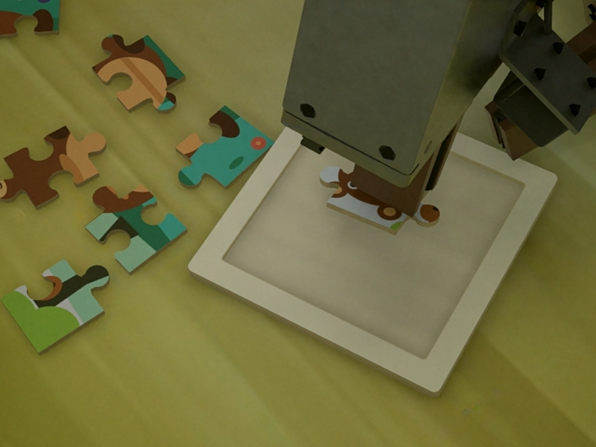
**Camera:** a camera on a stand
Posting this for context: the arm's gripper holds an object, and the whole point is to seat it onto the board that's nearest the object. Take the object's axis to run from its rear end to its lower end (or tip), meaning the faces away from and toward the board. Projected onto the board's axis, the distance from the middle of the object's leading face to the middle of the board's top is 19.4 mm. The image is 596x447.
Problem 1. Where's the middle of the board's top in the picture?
(375, 224)
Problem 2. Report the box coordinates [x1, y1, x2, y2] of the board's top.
[220, 102, 526, 363]
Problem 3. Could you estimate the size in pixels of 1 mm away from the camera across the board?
2.2
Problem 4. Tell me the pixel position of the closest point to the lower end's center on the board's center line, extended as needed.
(376, 197)
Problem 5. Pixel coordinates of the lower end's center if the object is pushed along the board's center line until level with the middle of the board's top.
(377, 225)
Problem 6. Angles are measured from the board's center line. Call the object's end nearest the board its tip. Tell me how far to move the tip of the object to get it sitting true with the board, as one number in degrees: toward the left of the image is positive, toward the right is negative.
-2.7°
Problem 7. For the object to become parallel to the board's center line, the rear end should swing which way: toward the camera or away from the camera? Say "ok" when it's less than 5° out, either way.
toward
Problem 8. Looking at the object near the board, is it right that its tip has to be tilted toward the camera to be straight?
No
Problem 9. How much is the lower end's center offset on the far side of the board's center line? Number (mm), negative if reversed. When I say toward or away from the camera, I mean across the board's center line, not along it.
-0.4
